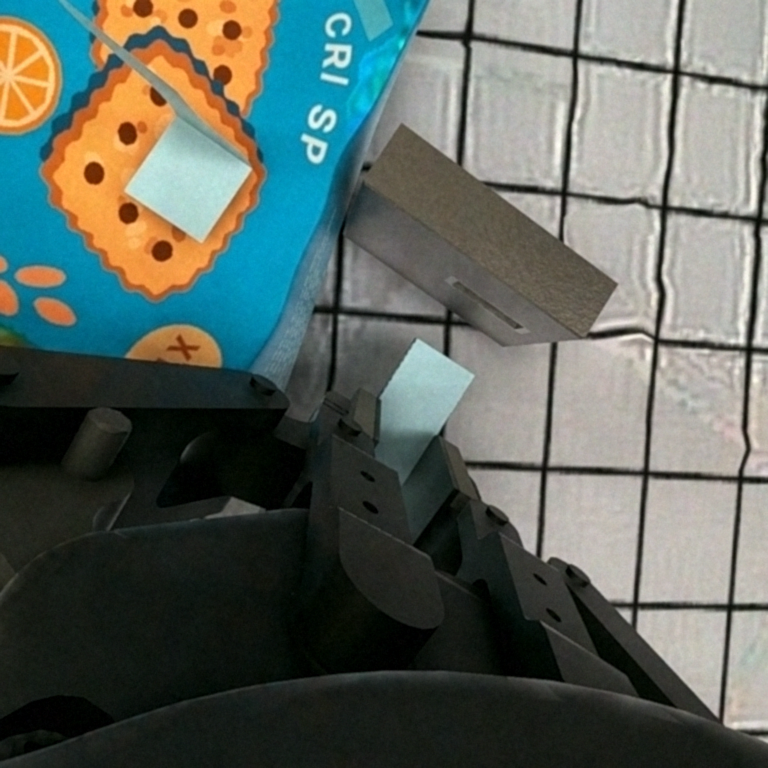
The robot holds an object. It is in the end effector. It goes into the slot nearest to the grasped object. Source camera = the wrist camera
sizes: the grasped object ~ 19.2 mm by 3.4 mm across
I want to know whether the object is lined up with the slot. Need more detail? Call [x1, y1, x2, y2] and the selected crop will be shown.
[370, 170, 670, 470]
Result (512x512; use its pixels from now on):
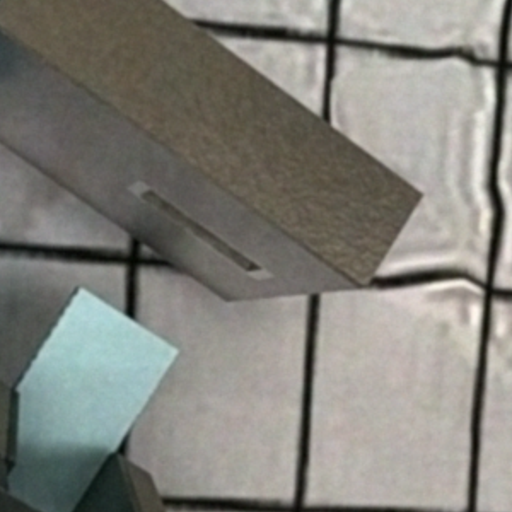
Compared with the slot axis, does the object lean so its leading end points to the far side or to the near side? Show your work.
If it were straight, the object would be seen about 81° from end-on
It's seen about 87° from end-on
Its rear end leans 87 - 81 = 6° to the far side, so its leading end points to the near side
So: near side
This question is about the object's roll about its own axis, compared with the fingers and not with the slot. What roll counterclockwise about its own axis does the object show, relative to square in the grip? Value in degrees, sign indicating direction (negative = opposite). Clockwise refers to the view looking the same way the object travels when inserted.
-2
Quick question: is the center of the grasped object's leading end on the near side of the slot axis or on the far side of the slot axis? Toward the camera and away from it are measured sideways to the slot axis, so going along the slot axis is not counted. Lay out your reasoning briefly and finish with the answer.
Leading end at (128, 318), slot at (200, 231)
Gap along the axis ≈ 19.5 mm
Pushed straight in, it lands at (193, 217)
Its miss has a component of 9.0 px to the near side
Scale that way ≈ 1.69 px/mm
Offset = 9.0 / 1.69 = 5.3 mm
So: near side
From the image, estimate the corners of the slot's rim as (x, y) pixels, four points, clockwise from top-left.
(138, 195), (150, 189), (263, 269), (246, 272)
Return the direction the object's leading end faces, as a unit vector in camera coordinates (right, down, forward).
[0.53, -0.84, -0.04]
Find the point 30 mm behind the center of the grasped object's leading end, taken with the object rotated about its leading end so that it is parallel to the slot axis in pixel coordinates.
(26, 477)
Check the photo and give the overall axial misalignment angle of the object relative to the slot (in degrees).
6 degrees
